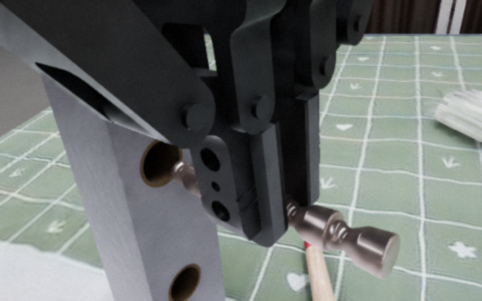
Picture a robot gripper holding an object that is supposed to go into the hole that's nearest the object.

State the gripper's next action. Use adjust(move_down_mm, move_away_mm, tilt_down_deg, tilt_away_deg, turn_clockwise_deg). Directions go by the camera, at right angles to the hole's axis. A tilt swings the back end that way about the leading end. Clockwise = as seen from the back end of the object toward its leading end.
adjust(-0.4, -4.2, 2, 3, 0)
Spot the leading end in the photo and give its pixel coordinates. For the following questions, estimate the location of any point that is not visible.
(178, 170)
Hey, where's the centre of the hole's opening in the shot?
(162, 162)
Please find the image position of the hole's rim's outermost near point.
(146, 154)
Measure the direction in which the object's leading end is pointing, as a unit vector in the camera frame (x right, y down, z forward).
[-0.75, -0.23, 0.62]
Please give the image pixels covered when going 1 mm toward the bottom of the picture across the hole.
2.7
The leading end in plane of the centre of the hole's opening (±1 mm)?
no
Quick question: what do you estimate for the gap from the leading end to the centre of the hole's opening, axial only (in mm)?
6 mm
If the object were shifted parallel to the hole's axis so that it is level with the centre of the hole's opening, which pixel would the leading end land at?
(168, 166)
